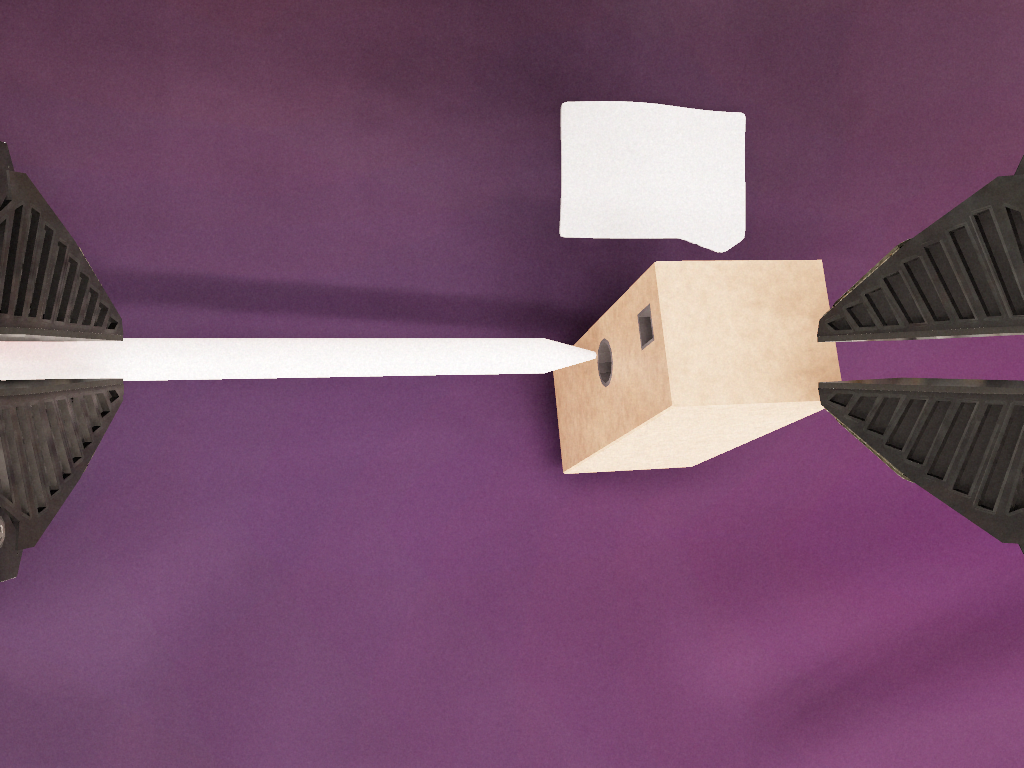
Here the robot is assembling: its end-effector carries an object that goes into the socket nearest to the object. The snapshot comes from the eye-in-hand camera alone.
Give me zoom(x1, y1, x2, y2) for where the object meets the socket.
zoom(470, 290, 630, 450)
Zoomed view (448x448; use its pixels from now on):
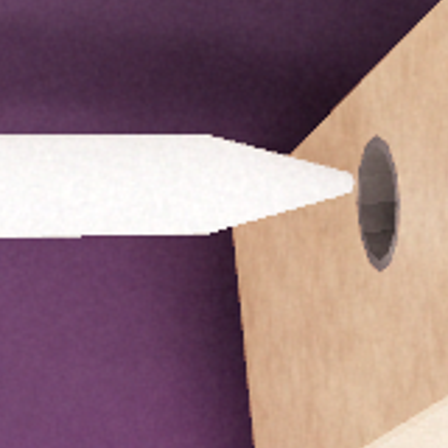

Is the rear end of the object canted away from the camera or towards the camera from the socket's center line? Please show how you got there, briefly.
If it were straight, the object would be seen about 72° from end-on
It's seen about 58° from end-on
Its rear end leans 72 - 58 = 14° towards the camera, so its leading end points away from the camera
Answer: towards

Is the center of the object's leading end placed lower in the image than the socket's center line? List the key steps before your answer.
Leading end at [352, 182], socket at [378, 203]
Gap along the axis ≈ 0.3 mm
Pushed straight in, it lands at [354, 182]
Its miss has a component of 21.6 px up in the image
Scale that way ≈ 11.25 px/mm
Offset = 21.6 / 11.25 = 1.9 mm
Answer: no

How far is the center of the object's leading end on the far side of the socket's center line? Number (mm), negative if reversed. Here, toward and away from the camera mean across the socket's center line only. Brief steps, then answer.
Leading end at [352, 182], socket at [378, 203]
Gap along the axis ≈ 0.3 mm
Pushed straight in, it lands at [354, 182]
Its miss has a component of 22.5 px away from the camera
Scale that way ≈ 3.51 px/mm
Offset = 22.5 / 3.51 = 6.4 mm
Answer: 6.4

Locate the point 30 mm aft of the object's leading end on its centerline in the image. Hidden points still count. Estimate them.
[53, 185]

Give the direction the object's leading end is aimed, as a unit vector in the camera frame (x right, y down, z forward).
[0.89, -0.02, 0.46]

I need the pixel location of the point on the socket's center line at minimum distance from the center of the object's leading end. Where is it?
[375, 203]
